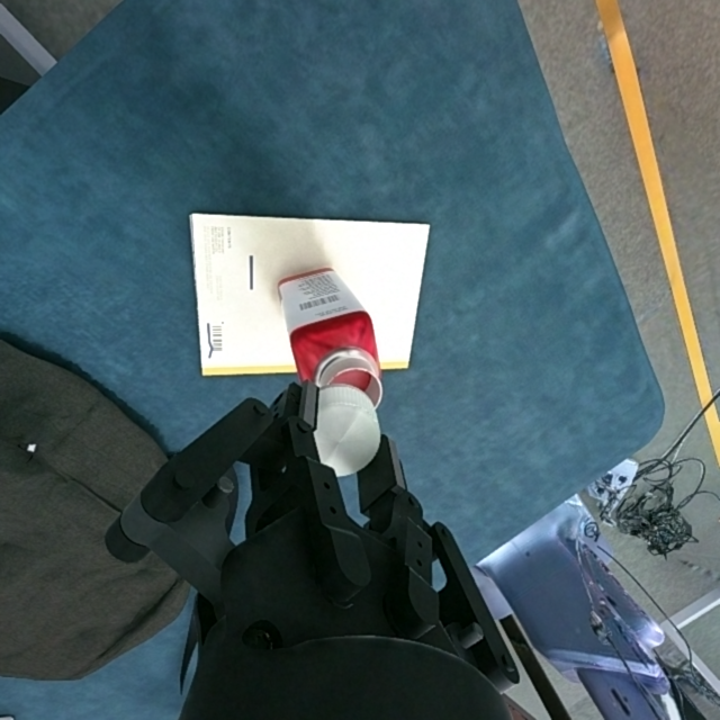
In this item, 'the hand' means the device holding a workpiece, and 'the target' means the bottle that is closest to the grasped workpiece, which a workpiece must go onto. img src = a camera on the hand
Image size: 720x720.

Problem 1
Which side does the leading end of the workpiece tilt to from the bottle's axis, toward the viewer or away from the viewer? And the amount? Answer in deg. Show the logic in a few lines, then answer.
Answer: If it were straight, the workpiece would be seen about 34° from end-on
It's seen about 30° from end-on
Its rear end leans 34 - 30 = 4° toward the viewer, so its leading end points away from the viewer
=> Away, 4°
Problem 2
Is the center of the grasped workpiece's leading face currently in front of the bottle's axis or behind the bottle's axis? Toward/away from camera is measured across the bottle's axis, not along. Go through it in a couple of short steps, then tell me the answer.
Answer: Leading end at (336, 420), bottle at (353, 395)
Gap along the axis ≈ 24.6 mm
Pushed straight on, it lands at (328, 396)
Its miss has a component of 8.2 px toward the viewer
Scale that way ≈ 1.53 px/mm
Offset = 8.2 / 1.53 = 5.4 mm
=> In front
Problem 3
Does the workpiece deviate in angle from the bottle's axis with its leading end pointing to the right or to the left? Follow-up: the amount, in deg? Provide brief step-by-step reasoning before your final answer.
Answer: Leading end at (336, 420)
10 mm back along its center line: (337, 430)
If it were straight, that would be at (339, 431)
The difference has a component of 1.5 px to the left
At about 2.07 px/mm, that's 1.5 / 2.07 = 0.7 mm
Its rear end leans asin(0.7 / 10) = 4° that way, so its leading end points to the right
=> Right, 4°
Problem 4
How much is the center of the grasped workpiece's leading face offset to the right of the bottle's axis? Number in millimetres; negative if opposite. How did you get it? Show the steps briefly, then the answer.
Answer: Leading end at (336, 420), bottle at (353, 395)
Gap along the axis ≈ 24.6 mm
Pushed straight on, it lands at (328, 396)
Its miss has a component of 23.5 px to the left
Scale that way ≈ 1.79 px/mm
Offset = 23.5 / 1.79 = 13.1 mm
=> -13.1
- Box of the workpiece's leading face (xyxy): [295, 383, 375, 454]
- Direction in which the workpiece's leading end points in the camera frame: [-0.13, -0.37, 0.92]
